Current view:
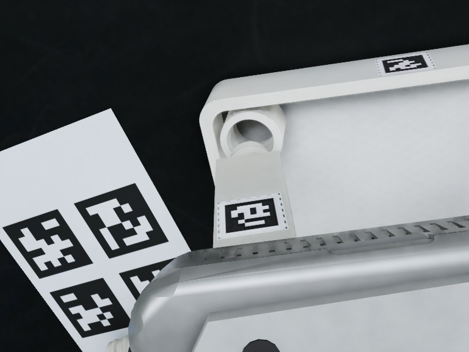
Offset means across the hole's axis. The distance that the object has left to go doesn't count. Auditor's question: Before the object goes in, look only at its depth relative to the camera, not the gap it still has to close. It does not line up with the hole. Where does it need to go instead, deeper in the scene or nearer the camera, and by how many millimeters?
Nearer the camera, 7.4 mm

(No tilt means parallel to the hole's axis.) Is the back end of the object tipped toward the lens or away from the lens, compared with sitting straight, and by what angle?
Toward the lens, 3°

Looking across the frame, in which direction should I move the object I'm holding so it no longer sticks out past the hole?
To the left.

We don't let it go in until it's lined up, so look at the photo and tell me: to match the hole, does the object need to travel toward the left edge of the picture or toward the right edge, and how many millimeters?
Toward the left edge, 2.1 mm

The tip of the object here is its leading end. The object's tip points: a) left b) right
a
